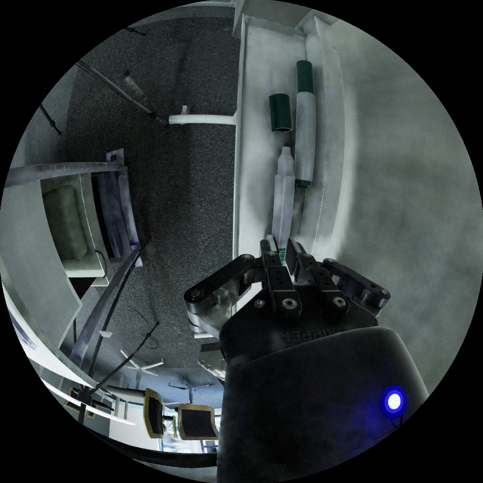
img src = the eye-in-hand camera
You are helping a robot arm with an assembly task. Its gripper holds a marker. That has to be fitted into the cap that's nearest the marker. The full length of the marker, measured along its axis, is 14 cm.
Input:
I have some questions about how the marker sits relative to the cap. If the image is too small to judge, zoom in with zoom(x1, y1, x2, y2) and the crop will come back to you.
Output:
zoom(250, 100, 350, 200)
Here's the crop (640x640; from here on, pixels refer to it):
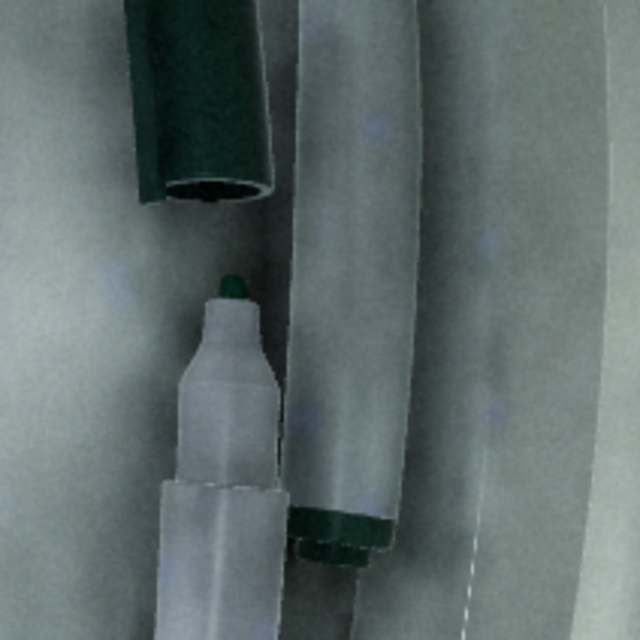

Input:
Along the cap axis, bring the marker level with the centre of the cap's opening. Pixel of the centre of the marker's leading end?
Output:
(228,190)

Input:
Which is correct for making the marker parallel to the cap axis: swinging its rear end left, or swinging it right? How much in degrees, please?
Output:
4° right

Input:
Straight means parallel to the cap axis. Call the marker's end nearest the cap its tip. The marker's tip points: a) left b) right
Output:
b

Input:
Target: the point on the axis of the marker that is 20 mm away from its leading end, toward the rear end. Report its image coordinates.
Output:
(228,414)

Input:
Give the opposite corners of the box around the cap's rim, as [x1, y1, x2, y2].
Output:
[159, 181, 261, 200]

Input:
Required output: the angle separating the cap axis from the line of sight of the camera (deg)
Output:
78

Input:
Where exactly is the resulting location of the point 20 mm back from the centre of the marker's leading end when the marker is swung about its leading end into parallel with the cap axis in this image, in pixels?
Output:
(238,415)

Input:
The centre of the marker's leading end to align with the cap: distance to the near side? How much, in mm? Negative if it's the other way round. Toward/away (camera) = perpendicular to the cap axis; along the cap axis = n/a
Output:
0

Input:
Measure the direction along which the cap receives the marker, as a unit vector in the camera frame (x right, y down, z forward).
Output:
[-0.06, -0.90, -0.43]

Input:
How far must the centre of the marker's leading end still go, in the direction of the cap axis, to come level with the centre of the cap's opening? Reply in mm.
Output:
12 mm

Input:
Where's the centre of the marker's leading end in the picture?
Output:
(232,274)
